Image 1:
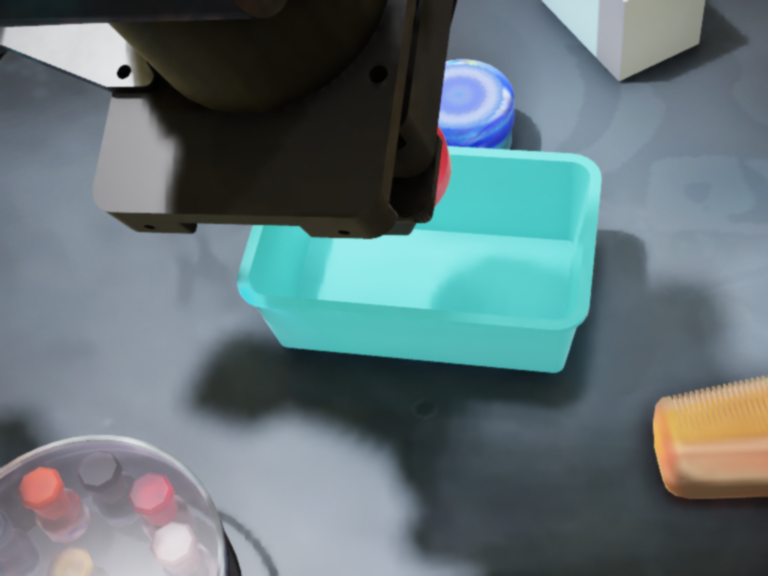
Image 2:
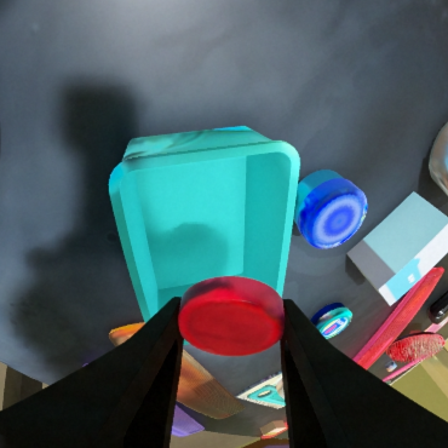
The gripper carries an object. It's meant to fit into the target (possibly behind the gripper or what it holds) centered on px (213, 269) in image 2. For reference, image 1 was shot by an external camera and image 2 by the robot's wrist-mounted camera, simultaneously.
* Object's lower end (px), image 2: (232, 309)
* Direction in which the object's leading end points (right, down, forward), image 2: [0.00, -0.44, 0.90]
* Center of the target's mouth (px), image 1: (421, 227)
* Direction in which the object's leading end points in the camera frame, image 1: [0.17, 0.28, 0.94]
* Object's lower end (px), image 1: (391, 170)

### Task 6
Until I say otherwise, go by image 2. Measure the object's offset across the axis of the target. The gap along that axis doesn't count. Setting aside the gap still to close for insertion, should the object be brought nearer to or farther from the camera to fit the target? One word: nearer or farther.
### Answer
farther

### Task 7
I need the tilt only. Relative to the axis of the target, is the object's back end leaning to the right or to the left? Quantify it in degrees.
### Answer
Left, 18°

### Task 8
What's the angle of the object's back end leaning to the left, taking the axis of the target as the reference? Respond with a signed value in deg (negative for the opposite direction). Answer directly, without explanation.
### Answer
18
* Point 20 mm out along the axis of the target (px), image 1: (415, 185)

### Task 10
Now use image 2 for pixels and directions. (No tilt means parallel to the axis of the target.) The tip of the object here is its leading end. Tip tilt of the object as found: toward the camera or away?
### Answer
As found, the tip is tilted 4° away from the camera.

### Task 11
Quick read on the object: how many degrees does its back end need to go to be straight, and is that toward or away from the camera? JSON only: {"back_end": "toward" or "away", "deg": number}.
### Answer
{"back_end": "away", "deg": 4}
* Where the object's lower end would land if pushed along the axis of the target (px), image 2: (212, 258)
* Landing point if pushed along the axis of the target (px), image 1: (401, 226)
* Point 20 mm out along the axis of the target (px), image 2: (227, 305)
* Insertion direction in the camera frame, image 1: [0.11, 0.58, 0.81]
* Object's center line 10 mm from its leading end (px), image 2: (231, 332)
